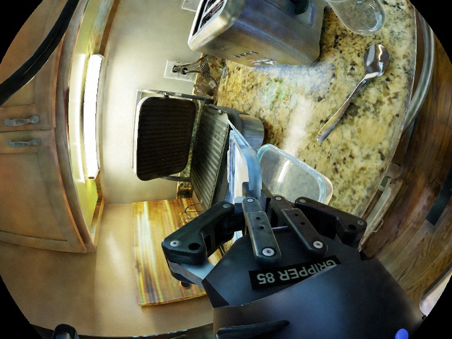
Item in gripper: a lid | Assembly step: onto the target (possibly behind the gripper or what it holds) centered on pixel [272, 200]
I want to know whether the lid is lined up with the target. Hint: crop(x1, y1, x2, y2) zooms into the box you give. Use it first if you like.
crop(140, 80, 370, 310)
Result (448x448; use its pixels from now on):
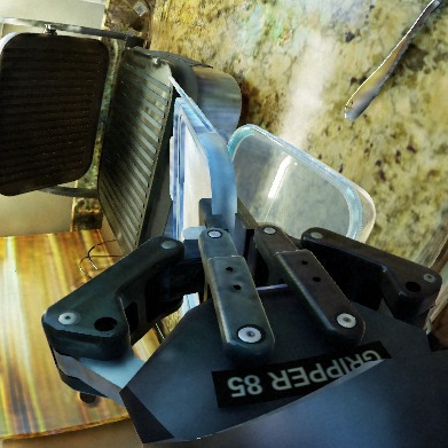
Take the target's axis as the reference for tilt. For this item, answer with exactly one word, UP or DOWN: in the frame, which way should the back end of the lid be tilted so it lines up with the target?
DOWN
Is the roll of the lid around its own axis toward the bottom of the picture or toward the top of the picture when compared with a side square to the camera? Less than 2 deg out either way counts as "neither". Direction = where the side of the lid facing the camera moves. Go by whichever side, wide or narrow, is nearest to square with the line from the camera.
down
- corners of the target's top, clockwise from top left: [235, 114], [373, 199], [275, 362], [191, 252]
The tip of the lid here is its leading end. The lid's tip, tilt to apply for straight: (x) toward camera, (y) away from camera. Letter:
y
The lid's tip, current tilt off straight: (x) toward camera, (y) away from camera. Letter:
x
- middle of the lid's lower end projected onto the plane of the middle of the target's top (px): [261, 220]
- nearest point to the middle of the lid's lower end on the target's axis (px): [197, 242]
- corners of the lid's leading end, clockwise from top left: [186, 91], [243, 167], [211, 386], [183, 247]
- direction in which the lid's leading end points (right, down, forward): [1.00, -0.03, 0.07]
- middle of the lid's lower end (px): [199, 225]
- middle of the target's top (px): [258, 235]
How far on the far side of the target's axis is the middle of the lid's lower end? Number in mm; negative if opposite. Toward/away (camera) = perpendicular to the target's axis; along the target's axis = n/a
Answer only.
-5.3
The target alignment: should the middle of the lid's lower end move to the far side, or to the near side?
far side
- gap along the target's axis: 63.6 mm
